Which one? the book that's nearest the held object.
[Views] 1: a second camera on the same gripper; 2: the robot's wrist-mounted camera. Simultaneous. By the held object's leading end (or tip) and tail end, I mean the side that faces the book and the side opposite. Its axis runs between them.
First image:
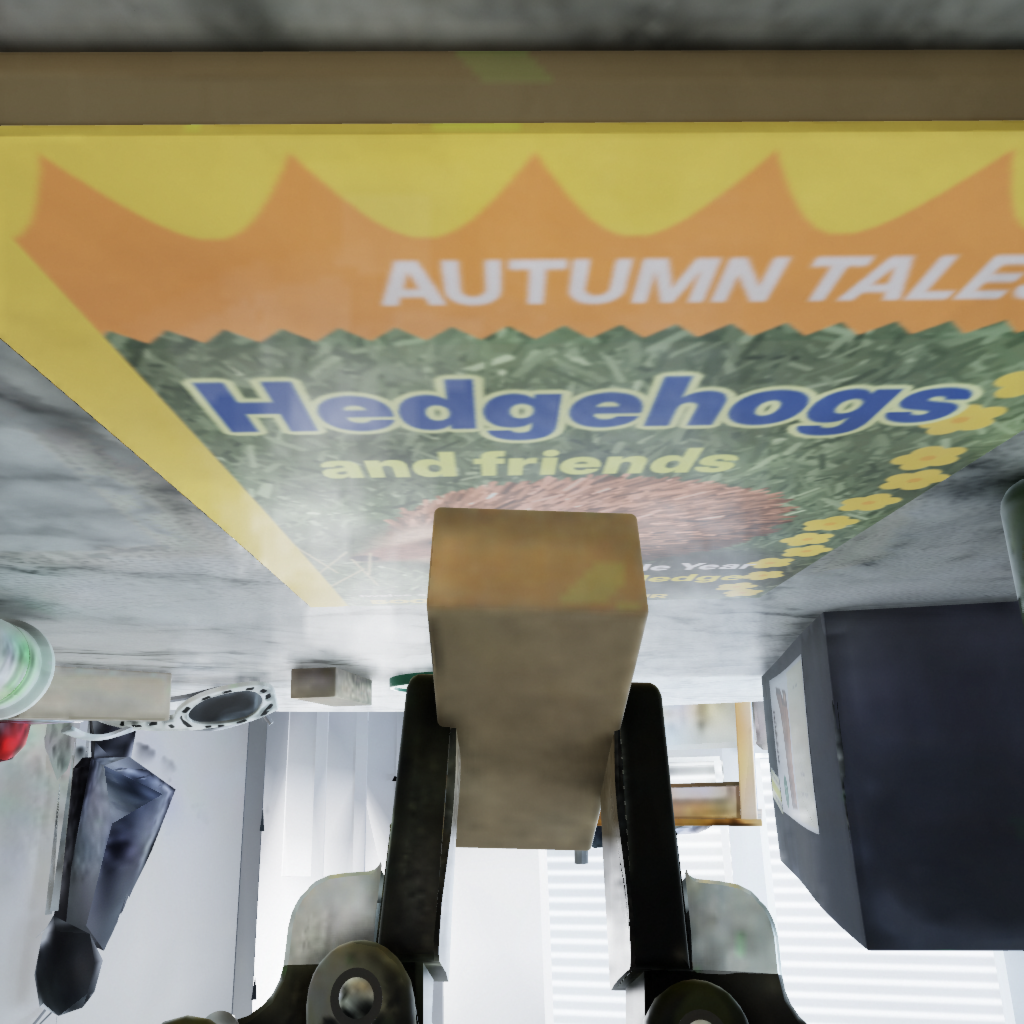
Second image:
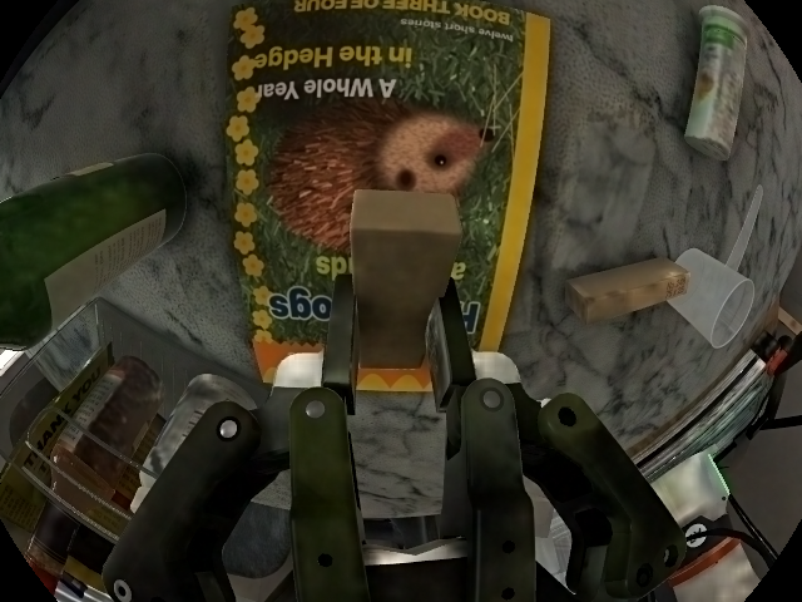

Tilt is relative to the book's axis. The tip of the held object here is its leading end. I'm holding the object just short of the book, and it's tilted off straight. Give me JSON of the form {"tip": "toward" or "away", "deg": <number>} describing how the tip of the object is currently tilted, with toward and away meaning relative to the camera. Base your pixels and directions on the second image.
{"tip": "toward", "deg": 25}
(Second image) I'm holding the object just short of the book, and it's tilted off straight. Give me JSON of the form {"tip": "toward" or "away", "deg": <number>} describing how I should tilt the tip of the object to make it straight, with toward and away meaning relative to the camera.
{"tip": "away", "deg": 25}
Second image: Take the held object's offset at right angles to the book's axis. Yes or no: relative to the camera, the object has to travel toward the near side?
Yes
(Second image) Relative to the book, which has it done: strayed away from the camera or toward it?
away
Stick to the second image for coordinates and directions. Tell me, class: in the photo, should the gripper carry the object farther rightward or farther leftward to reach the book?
It should carry it farther leftward.
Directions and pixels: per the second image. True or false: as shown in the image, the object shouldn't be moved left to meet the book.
False
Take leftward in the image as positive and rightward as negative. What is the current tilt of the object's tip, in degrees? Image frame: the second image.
3°
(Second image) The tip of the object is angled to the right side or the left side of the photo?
It is angled to the left side.
